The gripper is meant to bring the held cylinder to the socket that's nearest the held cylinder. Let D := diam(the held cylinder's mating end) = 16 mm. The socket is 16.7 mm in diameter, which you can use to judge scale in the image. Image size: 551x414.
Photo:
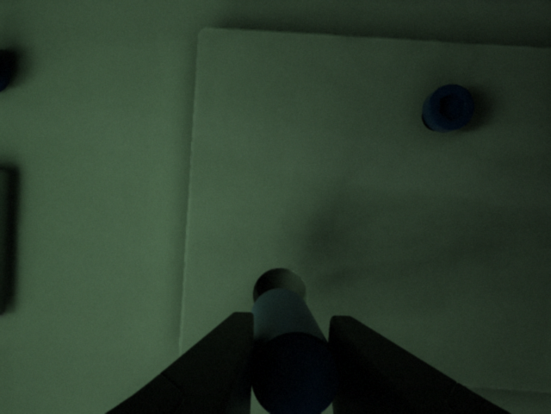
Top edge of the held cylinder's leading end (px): [279, 287]
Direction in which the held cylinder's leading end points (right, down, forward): [-0.05, 0.00, 1.00]

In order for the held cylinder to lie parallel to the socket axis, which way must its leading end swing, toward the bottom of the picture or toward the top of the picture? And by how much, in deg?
Up, 3 degrees
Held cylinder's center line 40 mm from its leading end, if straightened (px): [275, 369]
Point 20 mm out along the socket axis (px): [278, 310]
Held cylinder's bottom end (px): [279, 317]
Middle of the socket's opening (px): [280, 294]

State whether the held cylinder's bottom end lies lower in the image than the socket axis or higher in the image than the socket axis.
Lower

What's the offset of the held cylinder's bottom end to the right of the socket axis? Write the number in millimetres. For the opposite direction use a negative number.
0
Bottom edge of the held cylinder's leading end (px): [280, 346]
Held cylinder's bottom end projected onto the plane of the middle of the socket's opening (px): [281, 300]

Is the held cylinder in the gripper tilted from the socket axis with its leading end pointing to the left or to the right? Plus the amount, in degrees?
Left, 5 degrees

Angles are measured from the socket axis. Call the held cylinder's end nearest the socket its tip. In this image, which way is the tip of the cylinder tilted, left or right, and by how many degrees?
Left, 5 degrees
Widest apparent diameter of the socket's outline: 54 px
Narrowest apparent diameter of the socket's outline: 53 px
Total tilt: 5 degrees
